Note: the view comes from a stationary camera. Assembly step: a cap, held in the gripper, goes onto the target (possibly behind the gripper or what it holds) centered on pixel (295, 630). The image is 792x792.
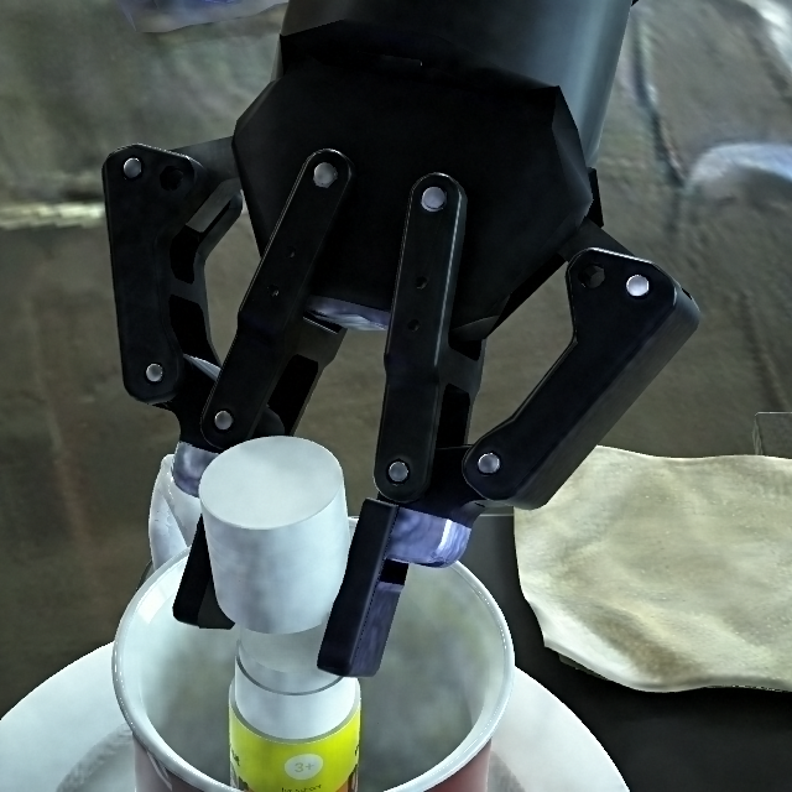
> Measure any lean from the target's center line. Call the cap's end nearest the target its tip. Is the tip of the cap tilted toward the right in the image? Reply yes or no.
yes
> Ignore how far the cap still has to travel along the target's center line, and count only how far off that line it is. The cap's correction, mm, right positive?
2.3 mm
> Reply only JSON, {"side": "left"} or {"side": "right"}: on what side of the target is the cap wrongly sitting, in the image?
{"side": "left"}
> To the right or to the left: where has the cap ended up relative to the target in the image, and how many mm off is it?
To the left, 2.3 mm
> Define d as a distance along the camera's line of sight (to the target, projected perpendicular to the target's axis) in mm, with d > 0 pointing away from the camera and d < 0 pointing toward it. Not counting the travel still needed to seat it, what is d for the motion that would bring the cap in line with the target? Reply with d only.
-2.0
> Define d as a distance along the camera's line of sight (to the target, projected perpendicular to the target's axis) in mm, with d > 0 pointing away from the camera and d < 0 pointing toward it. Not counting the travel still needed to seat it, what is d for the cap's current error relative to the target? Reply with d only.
2.0
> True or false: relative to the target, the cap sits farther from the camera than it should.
True
